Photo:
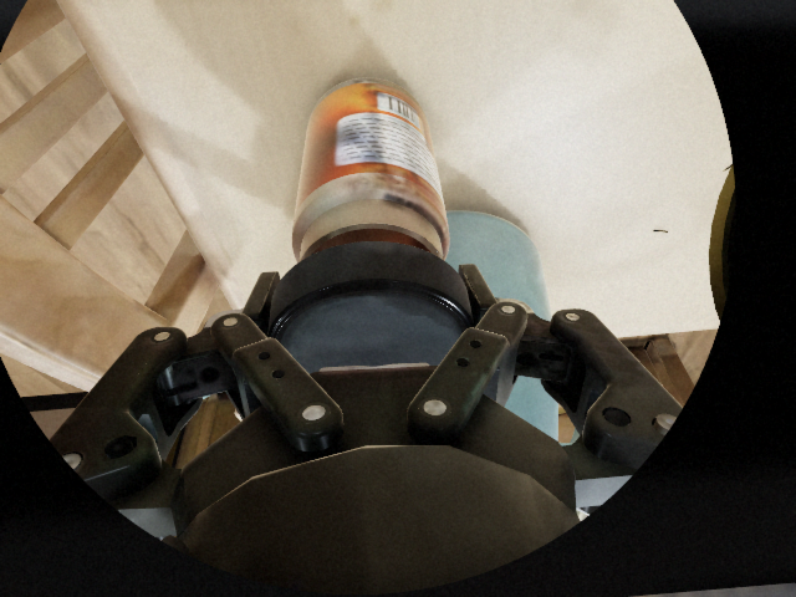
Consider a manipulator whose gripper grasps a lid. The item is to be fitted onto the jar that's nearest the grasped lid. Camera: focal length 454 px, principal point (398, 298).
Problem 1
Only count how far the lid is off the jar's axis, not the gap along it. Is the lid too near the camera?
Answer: Yes
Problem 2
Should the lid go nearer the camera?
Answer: No
